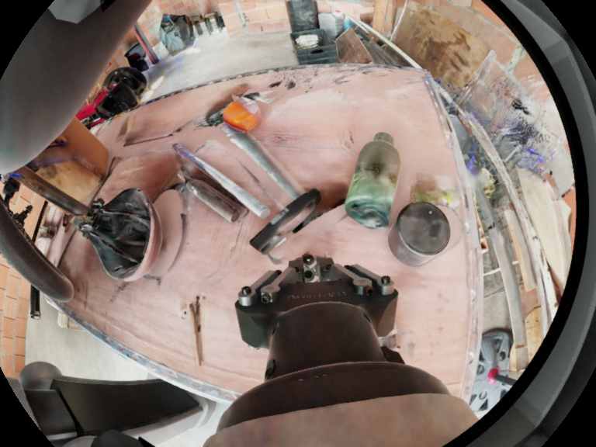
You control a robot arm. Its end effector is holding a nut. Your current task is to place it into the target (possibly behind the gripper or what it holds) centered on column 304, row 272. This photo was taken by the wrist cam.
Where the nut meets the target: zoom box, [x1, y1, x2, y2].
[270, 230, 370, 330]
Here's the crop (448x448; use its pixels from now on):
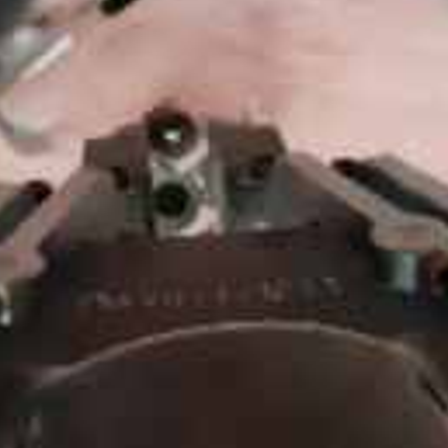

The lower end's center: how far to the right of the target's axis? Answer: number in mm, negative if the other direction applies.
7.0

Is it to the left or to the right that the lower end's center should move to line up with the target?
left

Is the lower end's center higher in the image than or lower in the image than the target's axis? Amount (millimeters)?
7.4 mm higher

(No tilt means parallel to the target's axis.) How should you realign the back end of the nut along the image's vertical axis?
Tilt it down

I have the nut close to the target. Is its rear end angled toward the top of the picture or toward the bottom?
Top
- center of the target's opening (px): (154, 190)
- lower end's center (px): (175, 143)
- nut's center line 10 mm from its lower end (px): (175, 127)
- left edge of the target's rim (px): (103, 192)
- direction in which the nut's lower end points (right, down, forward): [0.04, 0.53, 0.85]

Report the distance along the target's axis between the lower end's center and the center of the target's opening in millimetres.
Can't tell exactly when looking along the axis: roughly 8 to 35 mm. A side view would help.
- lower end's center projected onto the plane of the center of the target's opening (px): (182, 160)
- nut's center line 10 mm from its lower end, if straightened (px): (170, 133)
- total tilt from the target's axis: 10°
